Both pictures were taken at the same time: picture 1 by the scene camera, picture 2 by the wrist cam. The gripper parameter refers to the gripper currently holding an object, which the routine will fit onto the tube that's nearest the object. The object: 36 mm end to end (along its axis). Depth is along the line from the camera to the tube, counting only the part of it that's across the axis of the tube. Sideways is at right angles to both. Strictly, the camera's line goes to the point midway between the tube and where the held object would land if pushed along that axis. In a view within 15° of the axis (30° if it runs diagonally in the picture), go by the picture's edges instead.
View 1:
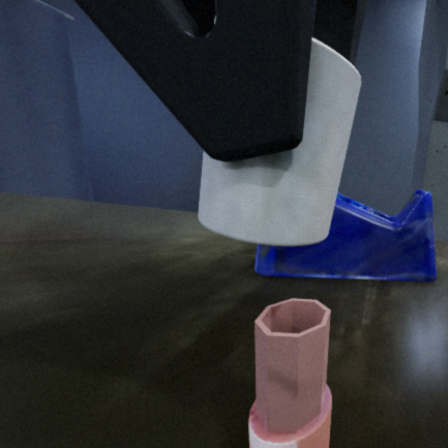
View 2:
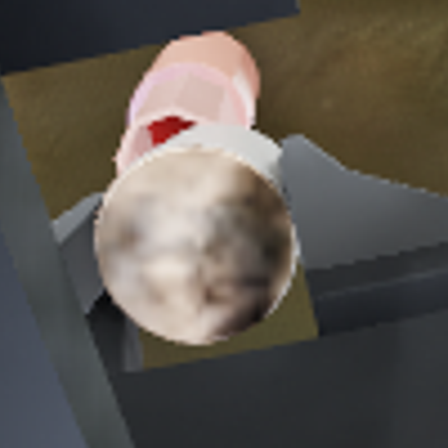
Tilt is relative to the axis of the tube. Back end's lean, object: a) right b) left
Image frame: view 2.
b
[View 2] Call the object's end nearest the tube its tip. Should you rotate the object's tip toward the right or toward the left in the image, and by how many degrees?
Toward the left, 4°
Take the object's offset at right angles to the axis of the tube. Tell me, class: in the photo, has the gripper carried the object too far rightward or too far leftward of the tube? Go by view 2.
It has carried it too far rightward.
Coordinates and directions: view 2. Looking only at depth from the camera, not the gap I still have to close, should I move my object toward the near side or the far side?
Toward the far side.
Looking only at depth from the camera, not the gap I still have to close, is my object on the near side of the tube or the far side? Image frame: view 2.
It's on the near side.
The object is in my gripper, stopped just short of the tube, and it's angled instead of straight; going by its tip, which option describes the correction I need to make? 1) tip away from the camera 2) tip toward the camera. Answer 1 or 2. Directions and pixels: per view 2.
2
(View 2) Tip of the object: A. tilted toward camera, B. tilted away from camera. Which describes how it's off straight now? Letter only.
B
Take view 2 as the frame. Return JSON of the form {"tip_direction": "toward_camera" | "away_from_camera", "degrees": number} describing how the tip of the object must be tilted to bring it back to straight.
{"tip_direction": "toward_camera", "degrees": 8}
